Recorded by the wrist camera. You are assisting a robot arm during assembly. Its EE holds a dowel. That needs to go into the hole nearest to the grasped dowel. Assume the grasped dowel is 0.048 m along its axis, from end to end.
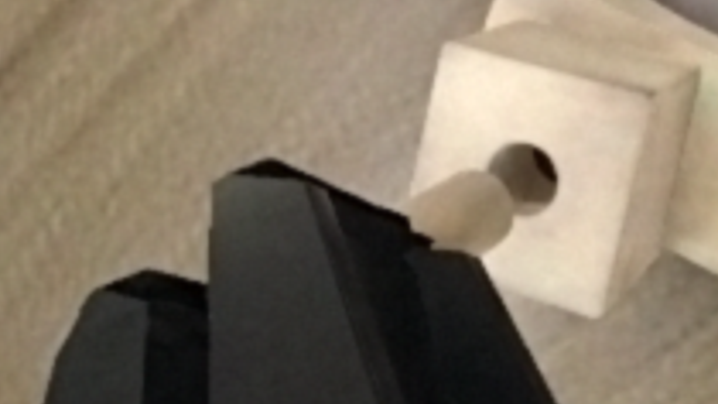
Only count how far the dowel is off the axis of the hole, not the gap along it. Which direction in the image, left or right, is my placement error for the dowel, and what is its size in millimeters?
Right, 2.4 mm
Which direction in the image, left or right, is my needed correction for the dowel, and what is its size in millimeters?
Left, 2.4 mm
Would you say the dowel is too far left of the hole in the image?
No
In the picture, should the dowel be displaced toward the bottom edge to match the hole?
Yes
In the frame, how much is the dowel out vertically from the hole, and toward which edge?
1.5 mm, toward the top edge
